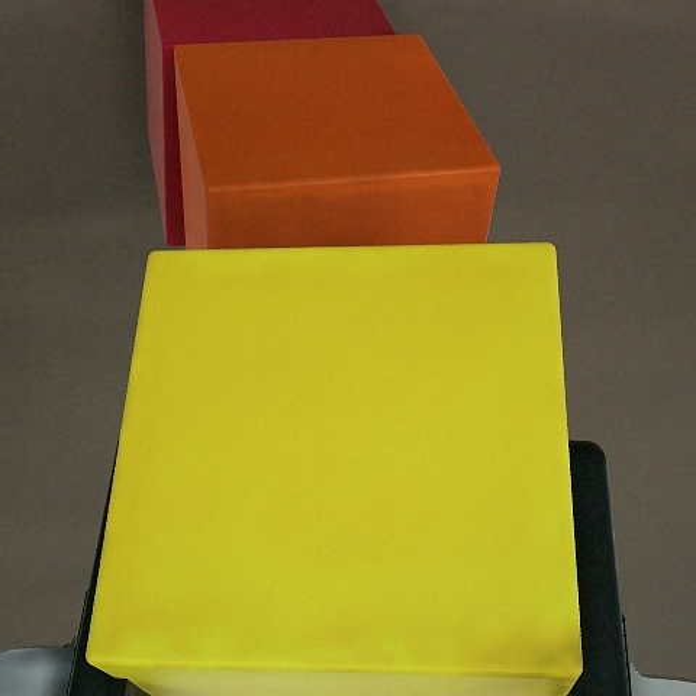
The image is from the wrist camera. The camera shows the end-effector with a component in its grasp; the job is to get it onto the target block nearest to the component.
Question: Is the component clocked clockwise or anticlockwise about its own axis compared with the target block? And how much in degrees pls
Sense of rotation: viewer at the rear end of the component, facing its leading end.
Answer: 11° anticlockwise
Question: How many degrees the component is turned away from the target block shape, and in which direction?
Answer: 11° counterclockwise
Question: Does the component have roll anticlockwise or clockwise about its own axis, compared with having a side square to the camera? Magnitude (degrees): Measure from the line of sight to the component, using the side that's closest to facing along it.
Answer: 6° anticlockwise
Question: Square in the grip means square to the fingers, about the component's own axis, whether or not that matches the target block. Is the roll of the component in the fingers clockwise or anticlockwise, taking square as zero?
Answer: Anticlockwise
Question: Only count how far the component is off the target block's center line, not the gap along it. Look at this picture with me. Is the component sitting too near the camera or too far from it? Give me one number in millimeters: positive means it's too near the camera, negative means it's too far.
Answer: +21 mm
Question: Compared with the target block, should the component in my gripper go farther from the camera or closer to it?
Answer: It should go farther from the camera.
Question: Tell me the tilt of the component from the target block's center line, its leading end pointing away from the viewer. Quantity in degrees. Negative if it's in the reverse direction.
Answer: -15
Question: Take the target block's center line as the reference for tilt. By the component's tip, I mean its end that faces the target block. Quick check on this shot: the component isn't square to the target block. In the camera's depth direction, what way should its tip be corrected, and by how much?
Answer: Away from the camera, 15°
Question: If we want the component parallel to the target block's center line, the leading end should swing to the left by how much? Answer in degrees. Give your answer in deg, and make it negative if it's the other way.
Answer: 19
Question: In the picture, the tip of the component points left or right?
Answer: right
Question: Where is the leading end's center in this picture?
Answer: [364, 338]
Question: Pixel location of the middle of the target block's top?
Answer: [349, 295]
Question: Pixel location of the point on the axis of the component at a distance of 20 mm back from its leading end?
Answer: [359, 473]
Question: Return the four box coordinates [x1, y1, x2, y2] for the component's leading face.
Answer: [146, 238, 556, 408]
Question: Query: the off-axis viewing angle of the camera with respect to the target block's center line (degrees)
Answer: 43
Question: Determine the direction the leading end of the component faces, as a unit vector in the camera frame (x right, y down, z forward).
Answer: [0.04, -0.89, 0.45]
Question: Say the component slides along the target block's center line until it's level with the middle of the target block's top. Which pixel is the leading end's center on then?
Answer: [318, 207]
